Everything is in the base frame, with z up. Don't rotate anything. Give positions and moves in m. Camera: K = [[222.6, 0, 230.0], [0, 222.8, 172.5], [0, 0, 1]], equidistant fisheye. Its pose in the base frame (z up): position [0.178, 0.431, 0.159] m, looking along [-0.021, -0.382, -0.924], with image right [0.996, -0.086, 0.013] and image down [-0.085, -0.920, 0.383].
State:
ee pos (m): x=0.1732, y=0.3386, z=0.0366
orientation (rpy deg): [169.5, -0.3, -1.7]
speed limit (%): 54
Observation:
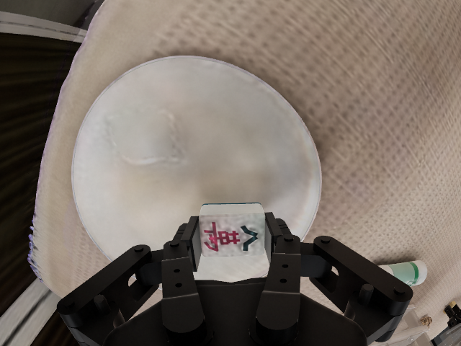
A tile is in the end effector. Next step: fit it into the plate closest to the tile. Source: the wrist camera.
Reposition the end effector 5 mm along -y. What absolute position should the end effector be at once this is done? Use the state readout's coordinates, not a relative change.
x=0.1732, y=0.3336, z=0.0366
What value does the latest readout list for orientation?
[169.5, -0.3, -1.7]
